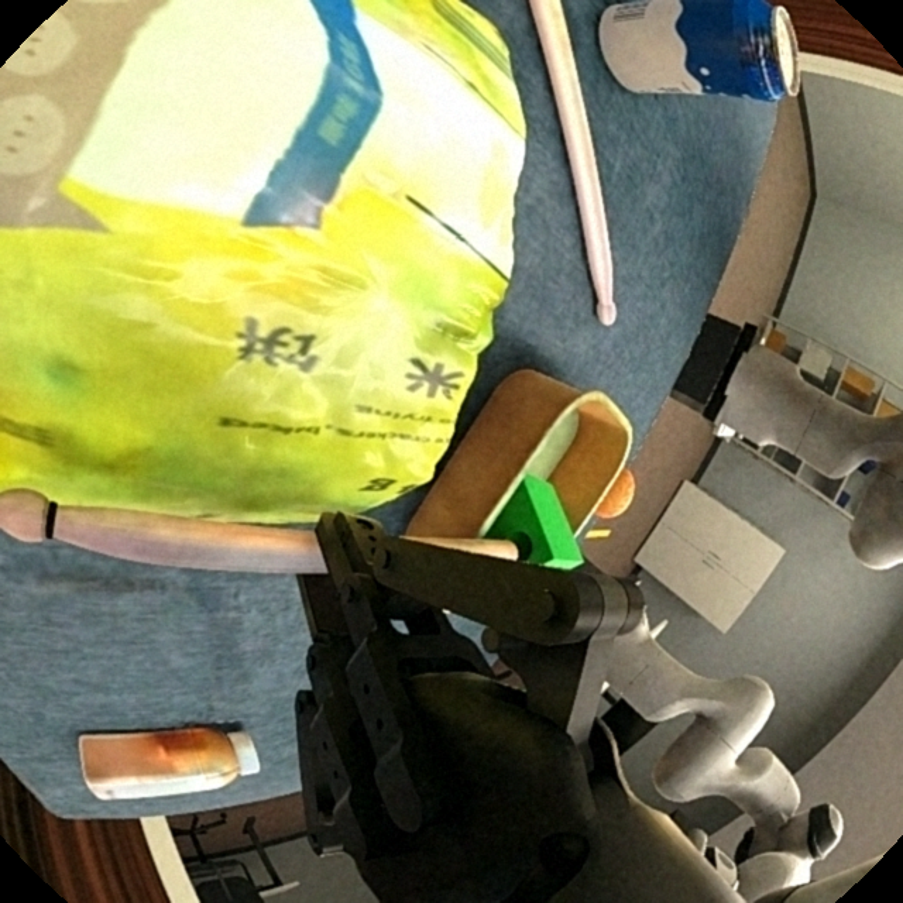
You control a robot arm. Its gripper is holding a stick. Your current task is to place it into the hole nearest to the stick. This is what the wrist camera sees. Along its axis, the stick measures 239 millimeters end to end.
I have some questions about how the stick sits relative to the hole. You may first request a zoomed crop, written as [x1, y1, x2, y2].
[440, 490, 590, 640]
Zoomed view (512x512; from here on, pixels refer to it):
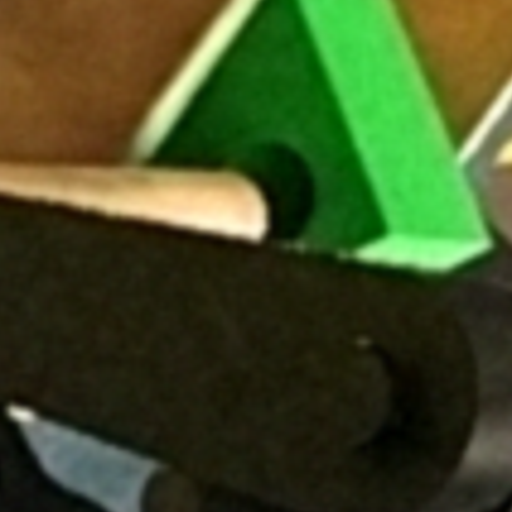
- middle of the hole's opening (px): (263, 198)
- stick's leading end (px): (237, 215)
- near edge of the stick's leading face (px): (269, 220)
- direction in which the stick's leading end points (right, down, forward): [0.64, 0.19, 0.74]
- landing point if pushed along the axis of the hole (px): (254, 217)
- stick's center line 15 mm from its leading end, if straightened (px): (190, 210)
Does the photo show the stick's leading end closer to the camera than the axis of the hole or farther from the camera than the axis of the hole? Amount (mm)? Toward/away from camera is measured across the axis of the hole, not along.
farther, 1 mm
